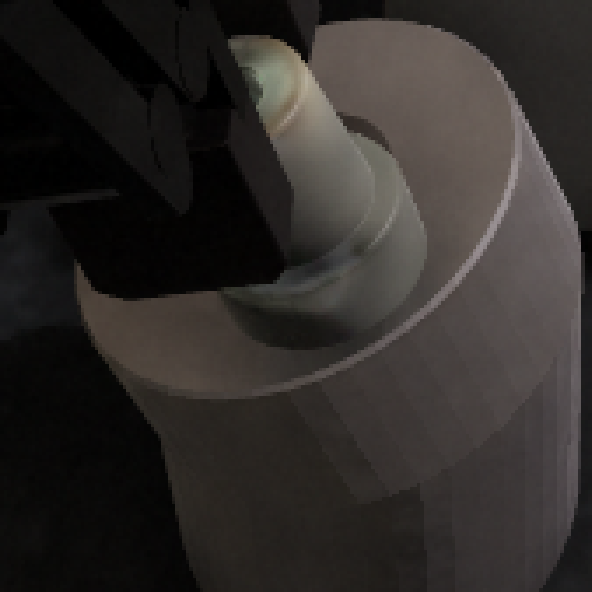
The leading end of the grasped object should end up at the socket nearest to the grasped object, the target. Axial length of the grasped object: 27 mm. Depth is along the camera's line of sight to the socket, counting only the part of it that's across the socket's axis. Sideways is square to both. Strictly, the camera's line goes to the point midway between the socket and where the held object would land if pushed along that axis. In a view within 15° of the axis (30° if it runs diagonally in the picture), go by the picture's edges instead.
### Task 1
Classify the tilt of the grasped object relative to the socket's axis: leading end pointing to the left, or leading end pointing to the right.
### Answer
Left
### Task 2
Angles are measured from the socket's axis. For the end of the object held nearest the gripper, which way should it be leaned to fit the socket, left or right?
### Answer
left
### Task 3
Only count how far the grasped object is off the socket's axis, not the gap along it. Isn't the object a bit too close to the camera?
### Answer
Yes
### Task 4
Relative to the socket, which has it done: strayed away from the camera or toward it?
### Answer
toward
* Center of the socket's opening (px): (291, 193)
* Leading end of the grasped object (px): (325, 267)
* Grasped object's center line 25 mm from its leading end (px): (249, 87)
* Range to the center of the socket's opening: 25.5 cm
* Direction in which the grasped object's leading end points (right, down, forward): [0.24, 0.77, 0.59]
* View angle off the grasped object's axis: 44°
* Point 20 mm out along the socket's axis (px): (211, 60)
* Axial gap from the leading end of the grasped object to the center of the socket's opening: 3.0 mm
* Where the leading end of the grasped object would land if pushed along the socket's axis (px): (337, 287)
